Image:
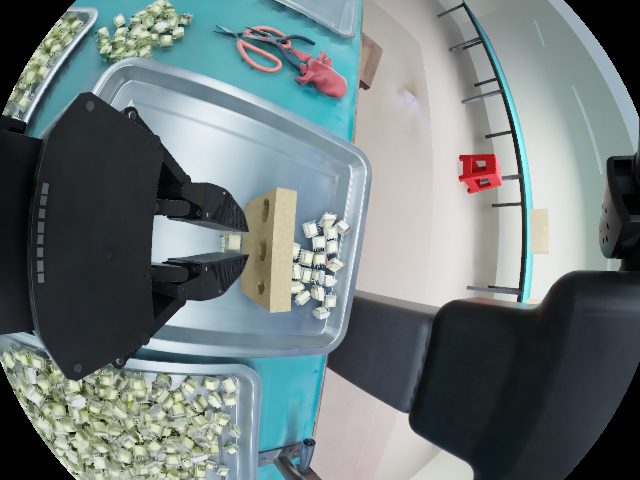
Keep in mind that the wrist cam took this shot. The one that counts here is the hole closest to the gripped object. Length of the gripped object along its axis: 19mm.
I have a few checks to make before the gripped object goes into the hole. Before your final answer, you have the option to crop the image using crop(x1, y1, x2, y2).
crop(170, 180, 270, 280)
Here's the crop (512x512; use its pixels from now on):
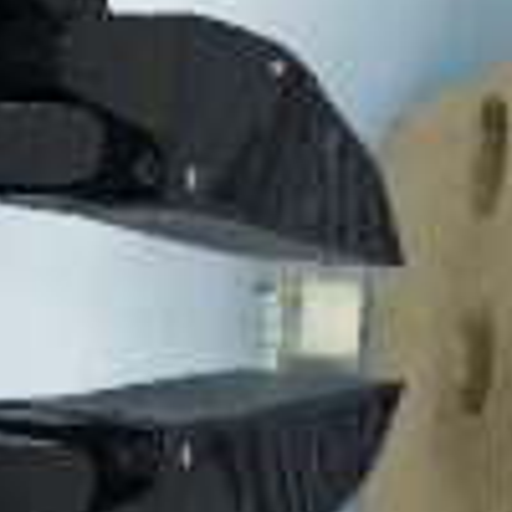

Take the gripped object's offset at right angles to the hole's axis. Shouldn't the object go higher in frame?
No

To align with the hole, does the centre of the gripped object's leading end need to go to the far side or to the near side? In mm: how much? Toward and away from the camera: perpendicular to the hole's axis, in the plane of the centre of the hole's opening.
Unclear from this view: probably between 16 mm to the near side and 6 mm to the near side. I'd look again from closer, or from another side.
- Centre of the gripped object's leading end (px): (356, 321)
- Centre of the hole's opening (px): (474, 351)
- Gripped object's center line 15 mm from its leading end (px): (270, 316)
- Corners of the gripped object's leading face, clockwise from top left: (351, 268), (367, 267), (361, 377), (345, 374)
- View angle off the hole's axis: 69°
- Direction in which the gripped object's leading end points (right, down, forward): [0.73, 0.06, 0.68]
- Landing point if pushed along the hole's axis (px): (459, 328)
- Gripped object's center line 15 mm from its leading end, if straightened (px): (267, 315)
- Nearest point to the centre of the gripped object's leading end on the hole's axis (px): (367, 345)
